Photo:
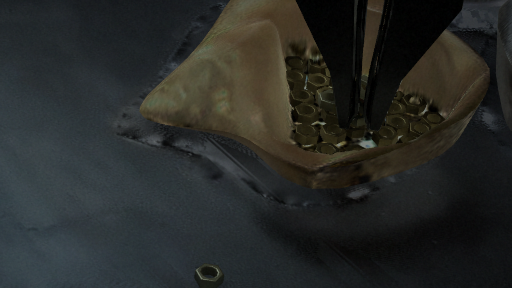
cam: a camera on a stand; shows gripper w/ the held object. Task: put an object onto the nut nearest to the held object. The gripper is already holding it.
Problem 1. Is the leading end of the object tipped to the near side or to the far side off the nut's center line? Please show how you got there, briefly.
Leading end at (357, 118)
10 mm back along its center line: (360, 97)
If it were straight, that would be at (362, 95)
The difference has a component of 2.2 px to the near side
At about 1.67 px/mm, that's 2.2 / 1.67 = 1.3 mm
Its tail end leans asin(1.3 / 10) = 7° that way, so its leading end points to the far side
=> Far side

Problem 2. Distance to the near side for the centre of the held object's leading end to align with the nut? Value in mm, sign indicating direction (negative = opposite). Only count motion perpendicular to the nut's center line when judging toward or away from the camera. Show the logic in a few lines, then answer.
Leading end at (357, 118), nut at (354, 123)
Gap along the axis ≈ 5.5 mm
Pushed straight on, it lands at (355, 130)
Its miss has a component of 7.3 px to the near side
Scale that way ≈ 1.68 px/mm
Offset = 7.3 / 1.68 = 4.3 mm
=> -4.3
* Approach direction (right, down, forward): [-0.13, 0.78, 0.61]
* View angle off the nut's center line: 54 degrees
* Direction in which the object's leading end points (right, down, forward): [-0.06, 0.71, 0.70]
